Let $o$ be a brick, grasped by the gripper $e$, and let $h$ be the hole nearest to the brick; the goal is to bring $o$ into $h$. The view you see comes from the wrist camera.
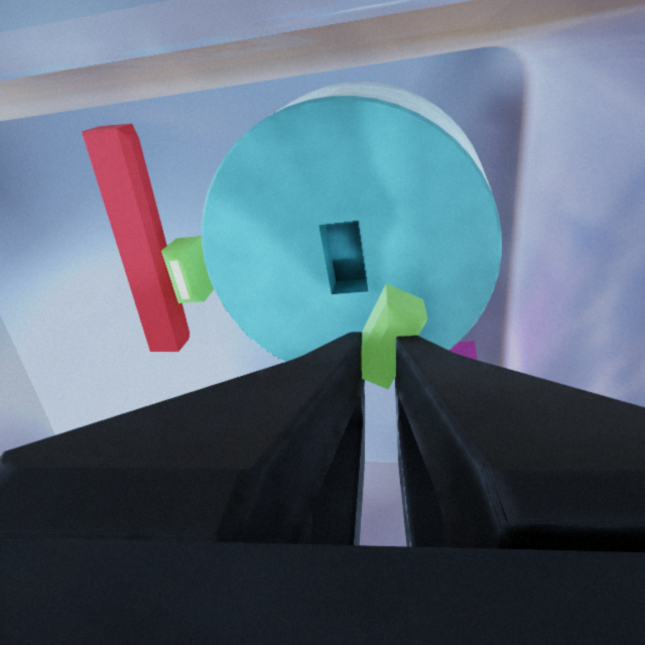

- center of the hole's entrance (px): x=344, y=259
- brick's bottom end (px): x=386, y=325
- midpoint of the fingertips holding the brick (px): x=379, y=360
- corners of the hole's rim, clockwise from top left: x=318, y=224, x=358, y=220, x=368, y=291, x=331, y=294
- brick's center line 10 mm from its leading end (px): x=387, y=348
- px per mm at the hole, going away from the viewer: 4.2
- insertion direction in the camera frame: [0.17, -0.50, 0.85]
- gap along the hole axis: 14.9 mm
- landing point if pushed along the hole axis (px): x=391, y=292

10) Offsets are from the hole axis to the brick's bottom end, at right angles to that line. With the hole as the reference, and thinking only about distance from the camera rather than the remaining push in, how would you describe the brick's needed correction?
Closer to the camera

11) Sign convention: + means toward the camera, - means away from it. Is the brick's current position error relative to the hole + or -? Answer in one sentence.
The error is -.

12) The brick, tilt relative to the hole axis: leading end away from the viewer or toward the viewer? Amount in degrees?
7° away

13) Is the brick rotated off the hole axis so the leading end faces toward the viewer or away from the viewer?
away

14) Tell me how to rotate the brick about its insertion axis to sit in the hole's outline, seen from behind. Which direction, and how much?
Counterclockwise, 32 degrees

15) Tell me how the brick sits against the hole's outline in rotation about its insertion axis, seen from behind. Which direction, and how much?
Clockwise, 32 degrees
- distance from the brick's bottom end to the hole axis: 13.0 mm
